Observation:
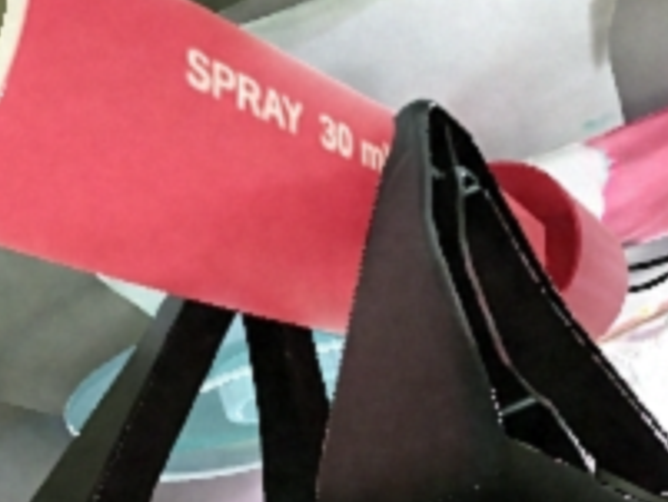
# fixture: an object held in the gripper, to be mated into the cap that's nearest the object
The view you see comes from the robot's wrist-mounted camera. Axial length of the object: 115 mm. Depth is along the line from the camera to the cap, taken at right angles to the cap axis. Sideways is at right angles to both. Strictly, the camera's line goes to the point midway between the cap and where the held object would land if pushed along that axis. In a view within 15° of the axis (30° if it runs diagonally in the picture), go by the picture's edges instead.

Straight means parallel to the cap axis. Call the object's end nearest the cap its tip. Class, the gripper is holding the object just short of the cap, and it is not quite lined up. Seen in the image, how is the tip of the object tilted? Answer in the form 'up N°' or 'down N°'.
up 5°

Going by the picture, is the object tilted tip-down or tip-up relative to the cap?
tip-up

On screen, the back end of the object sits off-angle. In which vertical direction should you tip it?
Up

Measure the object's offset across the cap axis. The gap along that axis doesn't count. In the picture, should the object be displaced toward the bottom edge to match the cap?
No

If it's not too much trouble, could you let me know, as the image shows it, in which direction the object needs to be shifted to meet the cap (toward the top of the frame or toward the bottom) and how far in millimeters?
Toward the top of the frame, 4.3 mm

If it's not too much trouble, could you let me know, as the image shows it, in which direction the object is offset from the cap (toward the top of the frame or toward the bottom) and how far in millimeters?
Toward the bottom of the frame, 4.3 mm

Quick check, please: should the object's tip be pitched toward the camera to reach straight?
No
